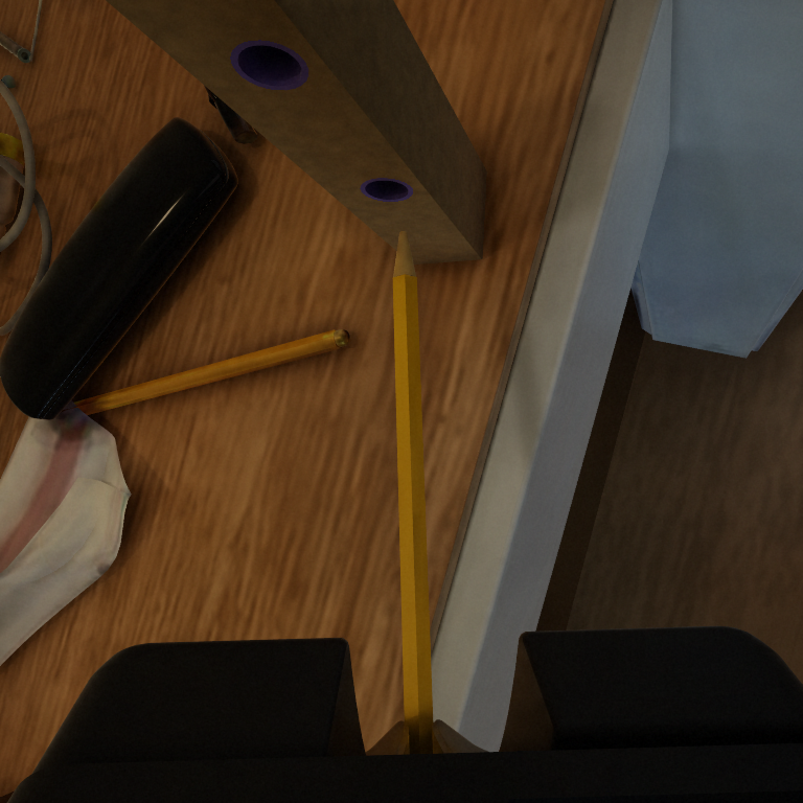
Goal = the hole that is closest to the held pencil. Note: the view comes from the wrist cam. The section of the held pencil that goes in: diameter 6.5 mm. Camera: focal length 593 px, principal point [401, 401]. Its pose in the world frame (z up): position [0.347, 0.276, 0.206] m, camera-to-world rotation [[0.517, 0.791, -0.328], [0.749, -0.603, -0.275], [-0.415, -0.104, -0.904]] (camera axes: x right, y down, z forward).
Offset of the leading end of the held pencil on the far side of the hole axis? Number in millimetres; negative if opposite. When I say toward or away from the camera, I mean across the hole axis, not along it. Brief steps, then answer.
Leading end at [403, 232], hole at [386, 190]
Gap along the axis ≈ 11.5 mm
Pushed straight in, it lands at [405, 193]
Its miss has a component of 1.6 px away from the camera
Scale that way ≈ 1.54 px/mm
Offset = 1.6 / 1.54 = 1.0 mm
Final answer: +1.0
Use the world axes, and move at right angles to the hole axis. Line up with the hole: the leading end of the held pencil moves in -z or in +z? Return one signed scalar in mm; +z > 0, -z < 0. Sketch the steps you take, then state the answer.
Move right ≈ -5.4 mm, along [0.55, 0.70, -0.45]
Move away from the camera ≈ -1.0 mm, along [-0.28, -0.35, -0.89]
z: -5.4 × -0.45 + -1.0 × -0.89 = 3.3 mm
Final answer: +3.3
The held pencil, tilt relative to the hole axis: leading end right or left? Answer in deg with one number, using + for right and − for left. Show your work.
Leading end at [403, 232]
50 mm back along its center line: [408, 404]
If it were straight, that would be at [392, 408]
The difference has a component of 14.9 px right
At about 3.71 px/mm, that's 14.9 / 3.71 = 4.0 mm
Its rear end leans asin(4.0 / 50) = 5° that way, so its leading end points left
Final answer: -5
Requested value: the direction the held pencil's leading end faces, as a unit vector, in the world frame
[-0.86, 0.50, -0.10]
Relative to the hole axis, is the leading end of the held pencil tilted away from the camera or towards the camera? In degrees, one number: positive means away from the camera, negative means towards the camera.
+9
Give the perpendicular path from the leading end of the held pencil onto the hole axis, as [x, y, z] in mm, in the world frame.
[-2.7, -3.4, 3.3]
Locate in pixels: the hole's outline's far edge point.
[386, 199]
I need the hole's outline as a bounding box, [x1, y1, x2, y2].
[365, 180, 408, 199]
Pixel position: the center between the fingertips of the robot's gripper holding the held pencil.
[417, 736]
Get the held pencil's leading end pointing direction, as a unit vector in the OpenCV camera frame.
[-0.03, -0.97, 0.24]
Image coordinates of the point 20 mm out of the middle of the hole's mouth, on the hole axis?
[382, 259]
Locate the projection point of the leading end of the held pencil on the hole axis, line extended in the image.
[384, 229]
